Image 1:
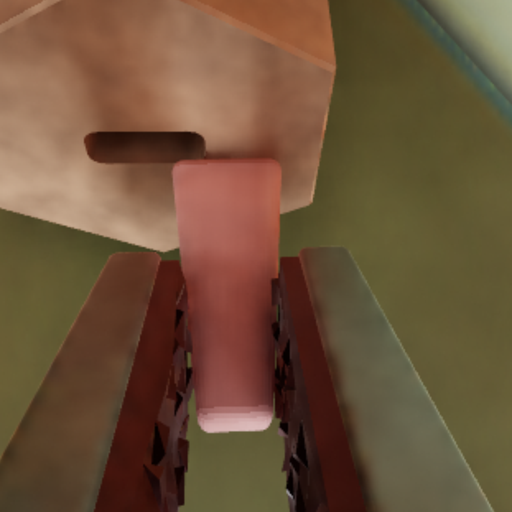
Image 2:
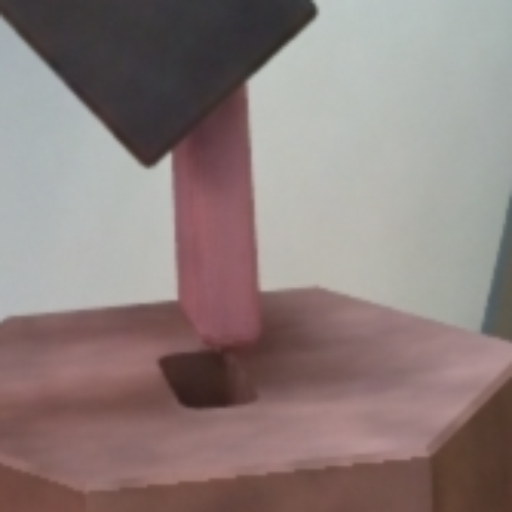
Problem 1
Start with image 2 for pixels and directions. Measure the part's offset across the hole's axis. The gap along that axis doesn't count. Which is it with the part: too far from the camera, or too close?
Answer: Too far from the camera, 10.3 mm.
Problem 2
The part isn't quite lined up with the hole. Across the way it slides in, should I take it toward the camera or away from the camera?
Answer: toward
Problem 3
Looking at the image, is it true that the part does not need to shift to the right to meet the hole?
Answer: Yes
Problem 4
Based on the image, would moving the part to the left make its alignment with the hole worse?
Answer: No
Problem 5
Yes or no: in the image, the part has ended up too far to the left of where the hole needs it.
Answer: No
